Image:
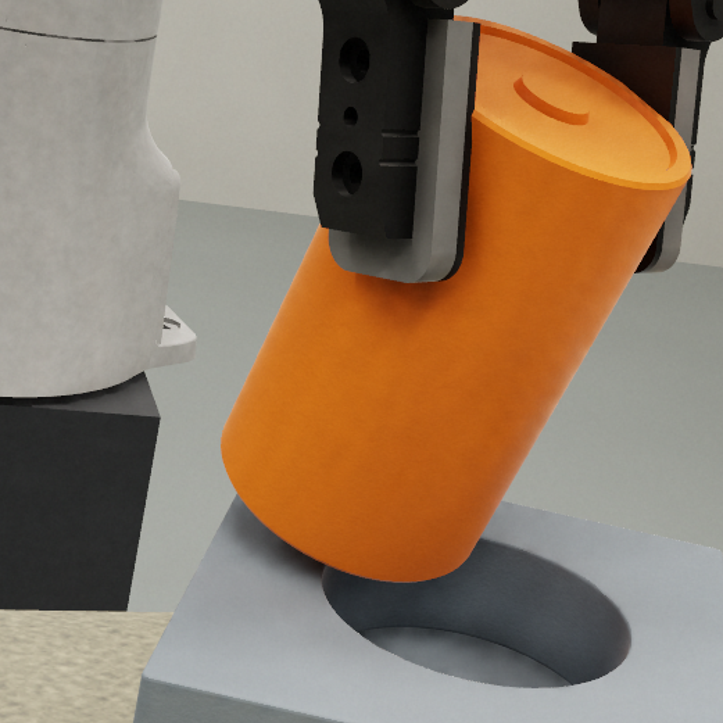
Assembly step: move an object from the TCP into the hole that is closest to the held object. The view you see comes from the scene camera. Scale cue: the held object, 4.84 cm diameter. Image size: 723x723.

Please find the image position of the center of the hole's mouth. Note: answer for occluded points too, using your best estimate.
[477, 602]

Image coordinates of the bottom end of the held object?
[349, 485]

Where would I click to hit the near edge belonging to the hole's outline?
[468, 679]

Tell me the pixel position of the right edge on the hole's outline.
[632, 636]

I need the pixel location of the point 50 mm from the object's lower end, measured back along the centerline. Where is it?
[470, 256]

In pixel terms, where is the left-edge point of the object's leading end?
[223, 428]

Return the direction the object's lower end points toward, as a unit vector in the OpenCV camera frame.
[-0.42, 0.80, 0.43]

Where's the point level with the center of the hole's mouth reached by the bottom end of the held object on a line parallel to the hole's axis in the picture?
[340, 529]

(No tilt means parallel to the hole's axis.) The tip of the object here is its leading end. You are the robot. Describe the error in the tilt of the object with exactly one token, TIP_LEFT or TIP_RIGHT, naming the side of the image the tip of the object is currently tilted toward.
TIP_LEFT

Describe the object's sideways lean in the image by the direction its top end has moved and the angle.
Right, 14°

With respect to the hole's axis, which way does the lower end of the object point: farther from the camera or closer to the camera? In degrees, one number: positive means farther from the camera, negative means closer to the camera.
+11

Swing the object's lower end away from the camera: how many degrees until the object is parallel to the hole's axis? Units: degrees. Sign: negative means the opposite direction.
-11

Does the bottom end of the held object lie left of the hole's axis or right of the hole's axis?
Left

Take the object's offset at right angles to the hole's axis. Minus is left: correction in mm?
25.6 mm

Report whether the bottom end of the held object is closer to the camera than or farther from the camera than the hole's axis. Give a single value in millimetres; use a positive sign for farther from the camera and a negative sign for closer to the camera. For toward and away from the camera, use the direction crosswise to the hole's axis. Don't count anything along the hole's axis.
+16.2

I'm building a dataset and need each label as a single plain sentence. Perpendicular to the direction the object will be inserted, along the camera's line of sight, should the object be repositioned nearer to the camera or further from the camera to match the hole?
It should be repositioned nearer to the camera.
